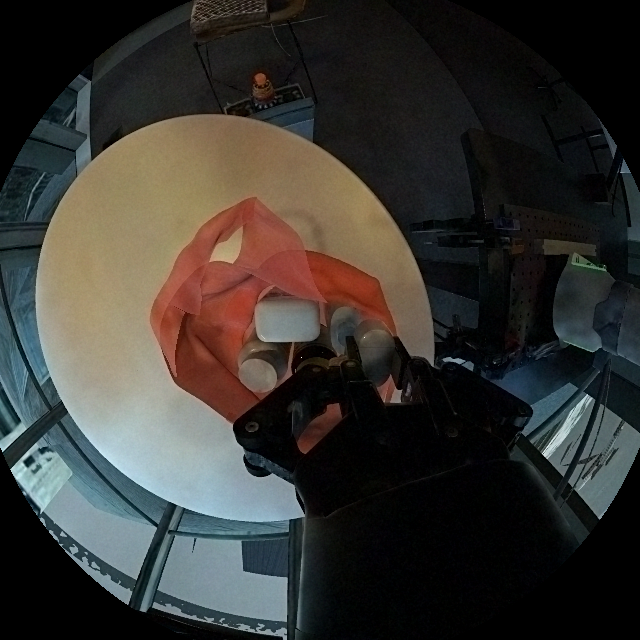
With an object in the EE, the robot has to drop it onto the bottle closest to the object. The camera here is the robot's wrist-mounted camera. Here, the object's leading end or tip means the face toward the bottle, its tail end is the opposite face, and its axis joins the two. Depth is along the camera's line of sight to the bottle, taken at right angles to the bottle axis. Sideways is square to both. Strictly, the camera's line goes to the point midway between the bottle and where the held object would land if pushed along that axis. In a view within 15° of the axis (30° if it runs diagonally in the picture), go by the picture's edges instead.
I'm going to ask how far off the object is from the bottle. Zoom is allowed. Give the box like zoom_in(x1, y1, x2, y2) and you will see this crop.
zoom_in(320, 310, 420, 410)
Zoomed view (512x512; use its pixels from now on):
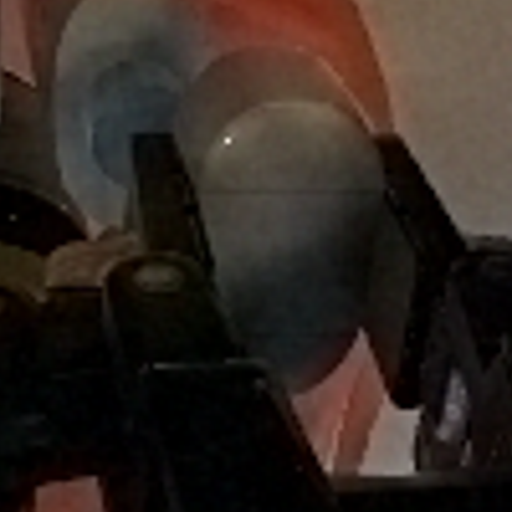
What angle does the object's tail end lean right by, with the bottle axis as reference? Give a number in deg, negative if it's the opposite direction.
-5
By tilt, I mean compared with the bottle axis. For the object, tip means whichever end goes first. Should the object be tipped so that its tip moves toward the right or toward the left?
Its tip should move toward the left.
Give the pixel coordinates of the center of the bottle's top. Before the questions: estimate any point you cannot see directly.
(147, 139)
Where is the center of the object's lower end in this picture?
(256, 193)
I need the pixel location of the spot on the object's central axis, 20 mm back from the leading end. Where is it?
(280, 262)
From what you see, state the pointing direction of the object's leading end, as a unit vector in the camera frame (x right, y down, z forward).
[0.03, -0.34, 0.94]
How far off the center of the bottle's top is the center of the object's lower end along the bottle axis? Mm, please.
24.5 mm
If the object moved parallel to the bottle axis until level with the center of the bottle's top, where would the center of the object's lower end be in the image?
(220, 132)
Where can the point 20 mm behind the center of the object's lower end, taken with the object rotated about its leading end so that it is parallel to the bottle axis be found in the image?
(292, 255)
